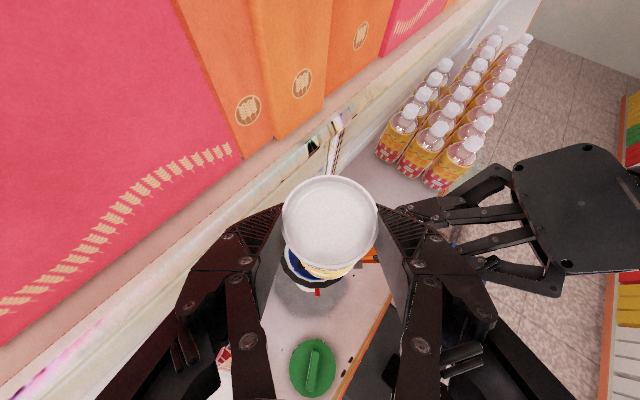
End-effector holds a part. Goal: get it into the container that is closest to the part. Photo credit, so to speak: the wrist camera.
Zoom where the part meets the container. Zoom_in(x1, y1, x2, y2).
zoom_in(240, 160, 400, 320)
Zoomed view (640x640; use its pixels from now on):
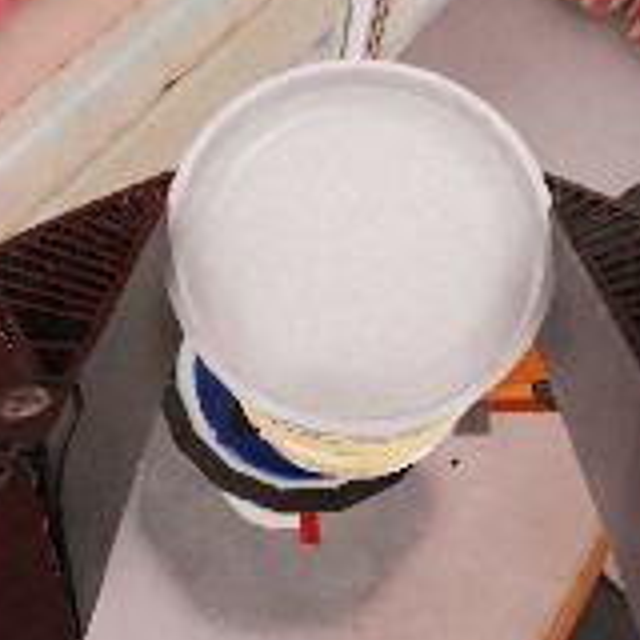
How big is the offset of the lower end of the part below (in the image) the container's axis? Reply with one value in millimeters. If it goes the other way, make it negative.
1
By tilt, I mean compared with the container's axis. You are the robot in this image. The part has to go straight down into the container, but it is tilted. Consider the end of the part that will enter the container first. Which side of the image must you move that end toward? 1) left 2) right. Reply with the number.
1
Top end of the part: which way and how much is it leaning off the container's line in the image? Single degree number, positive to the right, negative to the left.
-5°
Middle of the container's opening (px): (305, 351)
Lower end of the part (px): (351, 351)
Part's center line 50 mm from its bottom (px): (354, 300)
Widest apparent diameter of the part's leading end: 241 px
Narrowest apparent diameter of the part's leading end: 237 px
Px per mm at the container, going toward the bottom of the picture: 3.9
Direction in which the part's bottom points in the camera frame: [0.02, 0.41, 0.91]
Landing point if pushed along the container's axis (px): (350, 354)
